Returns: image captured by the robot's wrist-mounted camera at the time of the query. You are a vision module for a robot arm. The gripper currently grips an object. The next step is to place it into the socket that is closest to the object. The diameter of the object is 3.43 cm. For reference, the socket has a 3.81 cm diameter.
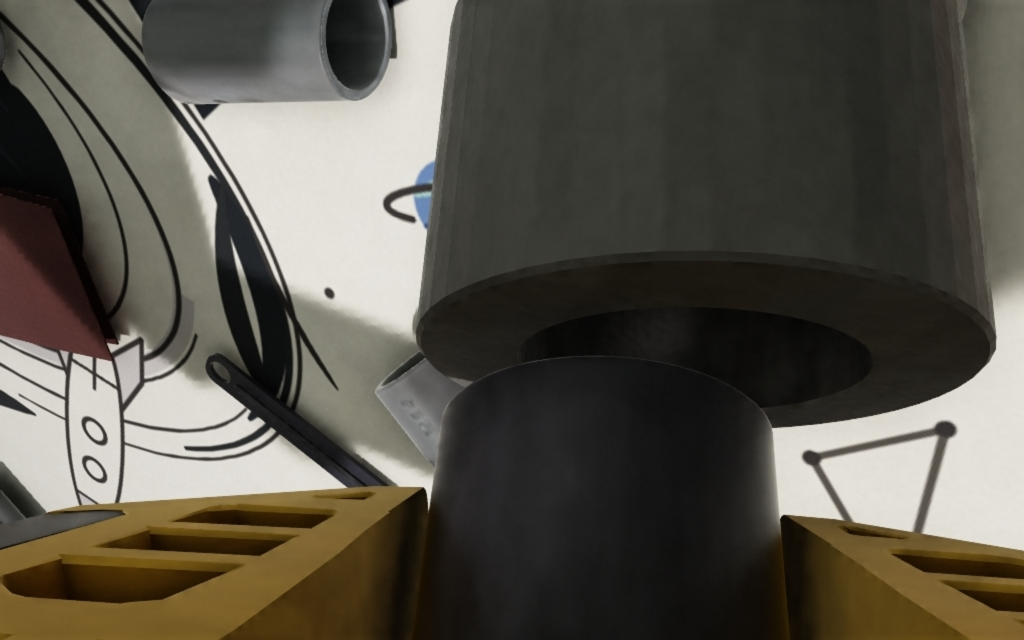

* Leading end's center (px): (603, 437)
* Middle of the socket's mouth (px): (688, 367)
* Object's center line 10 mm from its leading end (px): (600, 529)
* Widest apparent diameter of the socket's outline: 355 px
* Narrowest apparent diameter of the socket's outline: 103 px
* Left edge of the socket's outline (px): (518, 362)
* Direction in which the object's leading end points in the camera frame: [0.08, -0.84, 0.54]
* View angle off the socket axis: 73.1 degrees
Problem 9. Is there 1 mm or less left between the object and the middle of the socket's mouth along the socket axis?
No
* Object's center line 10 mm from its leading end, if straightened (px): (599, 534)
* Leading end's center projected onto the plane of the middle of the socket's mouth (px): (607, 354)
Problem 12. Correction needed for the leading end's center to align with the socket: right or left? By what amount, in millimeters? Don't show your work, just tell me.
8.9 mm right
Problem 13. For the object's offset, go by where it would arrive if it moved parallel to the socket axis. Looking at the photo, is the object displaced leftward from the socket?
Yes
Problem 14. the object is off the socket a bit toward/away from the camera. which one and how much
toward, 3.8 mm
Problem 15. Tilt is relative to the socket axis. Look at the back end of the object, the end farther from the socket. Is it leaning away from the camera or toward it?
Toward it
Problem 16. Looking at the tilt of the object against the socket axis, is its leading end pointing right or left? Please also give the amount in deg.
1.1 degrees left
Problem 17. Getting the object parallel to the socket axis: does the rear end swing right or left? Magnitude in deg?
1.1 degrees left
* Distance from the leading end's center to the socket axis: 9.7 mm
